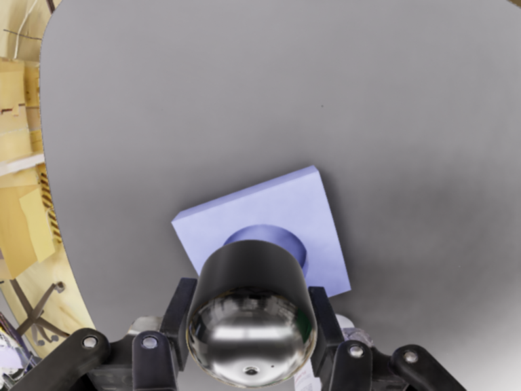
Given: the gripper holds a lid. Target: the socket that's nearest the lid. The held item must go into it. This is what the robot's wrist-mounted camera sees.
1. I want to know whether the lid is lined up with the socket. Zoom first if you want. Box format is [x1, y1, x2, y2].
[160, 131, 420, 391]
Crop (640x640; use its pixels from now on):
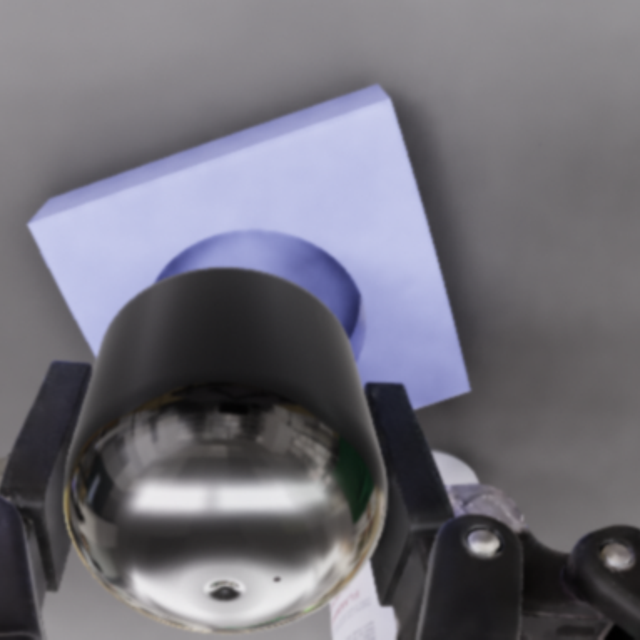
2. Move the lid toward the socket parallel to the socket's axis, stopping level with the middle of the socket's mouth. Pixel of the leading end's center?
[233, 315]
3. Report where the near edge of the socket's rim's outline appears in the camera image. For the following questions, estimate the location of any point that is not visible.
[263, 229]
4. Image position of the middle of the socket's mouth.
[254, 331]
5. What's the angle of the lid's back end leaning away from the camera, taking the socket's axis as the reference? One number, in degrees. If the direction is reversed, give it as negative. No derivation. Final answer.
0
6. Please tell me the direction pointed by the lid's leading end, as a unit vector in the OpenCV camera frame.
[-0.02, -0.29, 0.96]
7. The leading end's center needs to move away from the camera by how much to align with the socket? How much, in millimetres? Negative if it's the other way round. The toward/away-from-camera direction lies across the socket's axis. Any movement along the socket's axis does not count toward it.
4.3
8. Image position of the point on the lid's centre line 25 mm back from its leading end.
[225, 463]
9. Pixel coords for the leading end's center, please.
[225, 380]
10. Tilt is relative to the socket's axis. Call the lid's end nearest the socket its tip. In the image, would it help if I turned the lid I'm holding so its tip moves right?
Yes
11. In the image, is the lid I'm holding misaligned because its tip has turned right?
No
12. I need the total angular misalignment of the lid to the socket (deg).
3°
